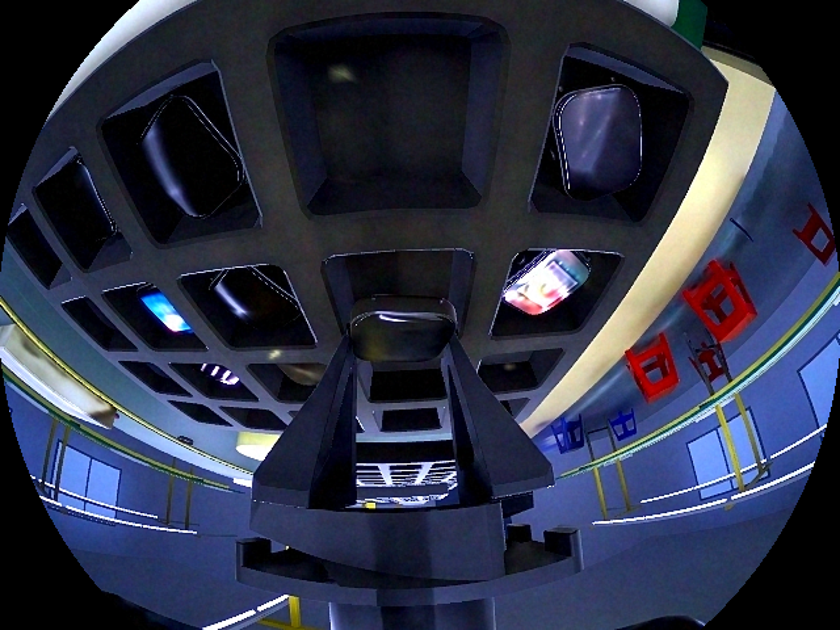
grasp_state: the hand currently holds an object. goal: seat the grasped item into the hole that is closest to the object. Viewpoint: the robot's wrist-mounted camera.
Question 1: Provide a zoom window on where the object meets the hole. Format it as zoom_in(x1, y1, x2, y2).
zoom_in(270, 140, 600, 470)
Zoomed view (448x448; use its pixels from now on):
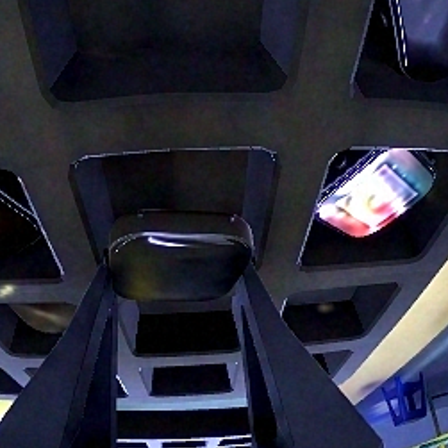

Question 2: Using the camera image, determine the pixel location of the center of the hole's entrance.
[177, 227]

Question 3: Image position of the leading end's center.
[175, 243]

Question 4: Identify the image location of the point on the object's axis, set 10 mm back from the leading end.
[176, 272]

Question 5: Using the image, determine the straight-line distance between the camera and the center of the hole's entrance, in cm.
13.0 cm

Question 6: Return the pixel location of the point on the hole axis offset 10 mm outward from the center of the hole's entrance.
[178, 251]

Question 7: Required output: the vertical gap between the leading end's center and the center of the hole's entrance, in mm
6.6

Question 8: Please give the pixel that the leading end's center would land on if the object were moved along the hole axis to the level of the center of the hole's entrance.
[175, 227]

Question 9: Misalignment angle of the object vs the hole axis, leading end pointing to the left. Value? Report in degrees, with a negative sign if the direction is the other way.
0

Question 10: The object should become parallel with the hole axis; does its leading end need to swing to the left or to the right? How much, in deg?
0°

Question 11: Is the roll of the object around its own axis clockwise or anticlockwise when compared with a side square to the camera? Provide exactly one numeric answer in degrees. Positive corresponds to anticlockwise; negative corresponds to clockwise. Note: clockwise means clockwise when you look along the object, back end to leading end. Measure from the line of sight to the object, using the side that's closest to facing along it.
-8

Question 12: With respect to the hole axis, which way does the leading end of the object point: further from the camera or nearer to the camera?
Nearer

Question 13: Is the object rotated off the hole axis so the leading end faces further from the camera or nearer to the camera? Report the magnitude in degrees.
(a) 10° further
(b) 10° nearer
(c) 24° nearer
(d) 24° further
b

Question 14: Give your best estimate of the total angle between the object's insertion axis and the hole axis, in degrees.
10
